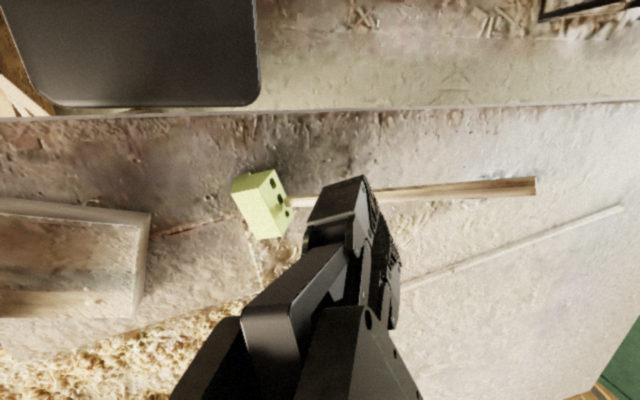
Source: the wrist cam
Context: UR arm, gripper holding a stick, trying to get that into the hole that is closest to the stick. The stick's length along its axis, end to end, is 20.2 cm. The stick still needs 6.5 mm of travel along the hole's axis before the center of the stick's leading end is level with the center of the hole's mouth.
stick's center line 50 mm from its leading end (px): (321, 199)
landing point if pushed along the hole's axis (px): (281, 203)
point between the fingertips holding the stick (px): (369, 195)
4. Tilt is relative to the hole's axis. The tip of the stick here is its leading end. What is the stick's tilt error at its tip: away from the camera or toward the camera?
The tip is off by 23.8° away from the camera.
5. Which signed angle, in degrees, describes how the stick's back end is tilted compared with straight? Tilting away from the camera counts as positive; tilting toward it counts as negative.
-23.8°
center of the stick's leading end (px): (287, 202)
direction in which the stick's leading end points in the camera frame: [-0.72, 0.05, 0.70]
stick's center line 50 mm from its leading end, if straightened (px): (332, 193)
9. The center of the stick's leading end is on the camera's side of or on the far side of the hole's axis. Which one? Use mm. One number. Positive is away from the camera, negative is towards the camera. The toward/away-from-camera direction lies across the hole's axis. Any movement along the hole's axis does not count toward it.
2.1
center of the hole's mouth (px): (280, 199)
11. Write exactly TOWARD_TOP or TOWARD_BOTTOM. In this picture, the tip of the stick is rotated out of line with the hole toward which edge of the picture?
TOWARD_TOP
